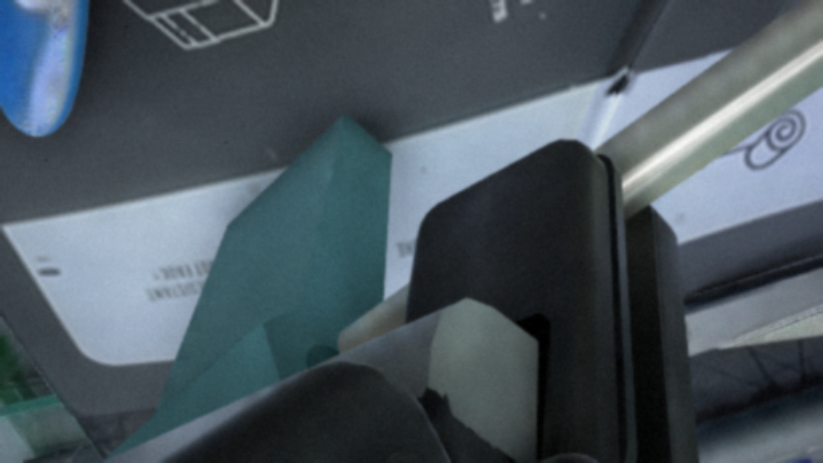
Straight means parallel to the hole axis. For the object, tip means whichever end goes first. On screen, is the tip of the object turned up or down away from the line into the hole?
up
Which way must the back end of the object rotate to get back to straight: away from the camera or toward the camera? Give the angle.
Toward the camera, 4°
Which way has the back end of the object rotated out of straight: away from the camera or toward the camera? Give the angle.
Away from the camera, 4°
